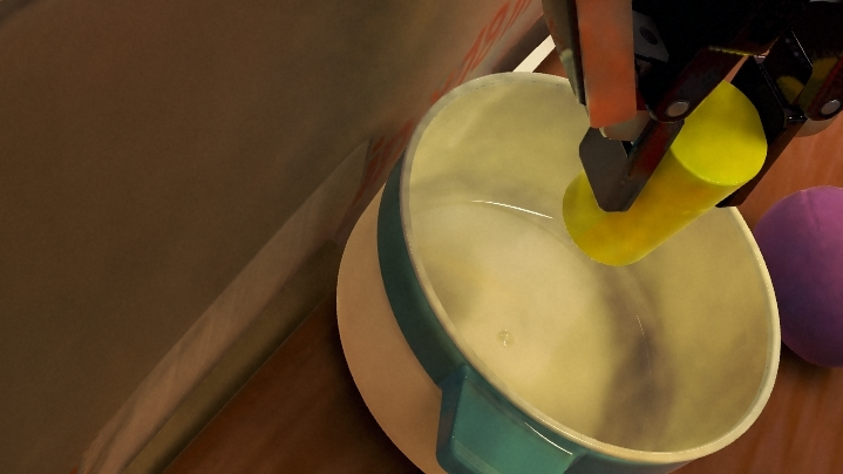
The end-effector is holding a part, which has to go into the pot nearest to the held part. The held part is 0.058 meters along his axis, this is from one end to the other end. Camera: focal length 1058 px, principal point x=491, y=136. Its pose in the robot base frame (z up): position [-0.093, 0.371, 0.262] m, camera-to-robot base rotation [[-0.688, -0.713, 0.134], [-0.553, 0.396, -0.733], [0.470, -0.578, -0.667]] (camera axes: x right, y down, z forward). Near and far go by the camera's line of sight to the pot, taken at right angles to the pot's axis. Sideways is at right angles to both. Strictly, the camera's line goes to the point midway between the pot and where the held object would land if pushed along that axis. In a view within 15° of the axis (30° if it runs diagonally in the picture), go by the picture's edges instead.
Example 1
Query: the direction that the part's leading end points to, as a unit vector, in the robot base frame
[0.04, -0.26, -0.96]
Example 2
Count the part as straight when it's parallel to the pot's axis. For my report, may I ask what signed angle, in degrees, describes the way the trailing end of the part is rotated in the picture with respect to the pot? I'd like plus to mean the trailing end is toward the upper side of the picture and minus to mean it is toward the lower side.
-3°
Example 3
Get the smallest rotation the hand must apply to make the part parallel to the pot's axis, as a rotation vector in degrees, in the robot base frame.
[15, 3, 0]
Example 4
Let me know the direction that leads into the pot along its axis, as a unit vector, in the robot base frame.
[0.00, 0.00, -1.00]
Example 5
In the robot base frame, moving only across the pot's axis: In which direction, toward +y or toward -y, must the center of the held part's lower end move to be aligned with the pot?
+y
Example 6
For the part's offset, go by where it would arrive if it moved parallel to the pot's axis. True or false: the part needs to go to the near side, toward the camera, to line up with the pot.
True
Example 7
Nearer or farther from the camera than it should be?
farther
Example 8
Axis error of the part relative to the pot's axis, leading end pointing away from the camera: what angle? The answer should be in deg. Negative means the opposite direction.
+15
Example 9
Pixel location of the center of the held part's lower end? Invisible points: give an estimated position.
x=609, y=216
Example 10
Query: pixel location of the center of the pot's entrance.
x=603, y=245
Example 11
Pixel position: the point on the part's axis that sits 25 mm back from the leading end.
x=650, y=182
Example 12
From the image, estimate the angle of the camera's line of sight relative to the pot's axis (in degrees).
48
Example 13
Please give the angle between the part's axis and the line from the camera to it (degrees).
34
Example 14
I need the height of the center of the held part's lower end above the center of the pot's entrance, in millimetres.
4.1
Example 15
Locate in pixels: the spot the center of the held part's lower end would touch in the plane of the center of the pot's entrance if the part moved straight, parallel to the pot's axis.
x=601, y=224
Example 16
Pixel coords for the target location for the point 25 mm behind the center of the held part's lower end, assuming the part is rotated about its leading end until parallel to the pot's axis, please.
x=659, y=167
